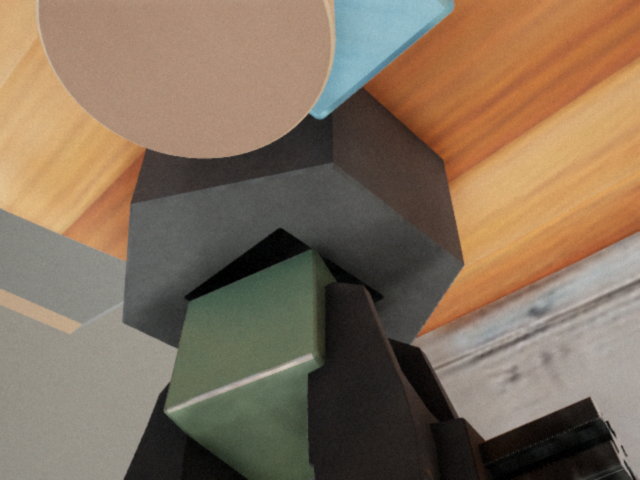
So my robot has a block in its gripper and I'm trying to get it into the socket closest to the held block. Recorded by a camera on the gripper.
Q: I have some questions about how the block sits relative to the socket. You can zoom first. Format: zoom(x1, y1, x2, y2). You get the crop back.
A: zoom(60, 100, 440, 480)
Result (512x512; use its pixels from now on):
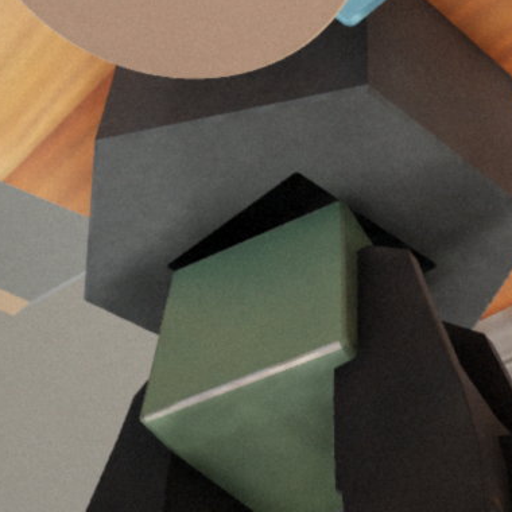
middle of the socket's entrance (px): (302, 265)
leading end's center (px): (304, 298)
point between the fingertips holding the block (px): (310, 349)
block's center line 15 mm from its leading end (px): (301, 372)
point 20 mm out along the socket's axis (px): (296, 378)
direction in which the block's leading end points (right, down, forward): [-0.02, -0.58, 0.81]
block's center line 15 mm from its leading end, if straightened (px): (300, 384)
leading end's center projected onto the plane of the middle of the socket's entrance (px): (305, 275)

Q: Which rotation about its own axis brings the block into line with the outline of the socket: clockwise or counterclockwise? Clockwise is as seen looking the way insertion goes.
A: counterclockwise

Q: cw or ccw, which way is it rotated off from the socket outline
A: cw

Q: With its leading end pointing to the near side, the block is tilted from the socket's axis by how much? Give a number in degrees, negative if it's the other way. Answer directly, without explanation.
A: -12

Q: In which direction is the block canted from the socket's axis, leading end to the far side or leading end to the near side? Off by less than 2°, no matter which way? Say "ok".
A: far side

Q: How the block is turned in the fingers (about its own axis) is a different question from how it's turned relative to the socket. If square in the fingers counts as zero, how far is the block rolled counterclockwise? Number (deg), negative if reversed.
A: -8

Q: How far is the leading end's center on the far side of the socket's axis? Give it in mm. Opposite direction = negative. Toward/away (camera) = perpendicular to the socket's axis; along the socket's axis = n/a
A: 3

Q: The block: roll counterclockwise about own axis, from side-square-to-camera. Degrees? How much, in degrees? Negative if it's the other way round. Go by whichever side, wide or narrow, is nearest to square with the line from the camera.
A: 31
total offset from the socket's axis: 3 mm
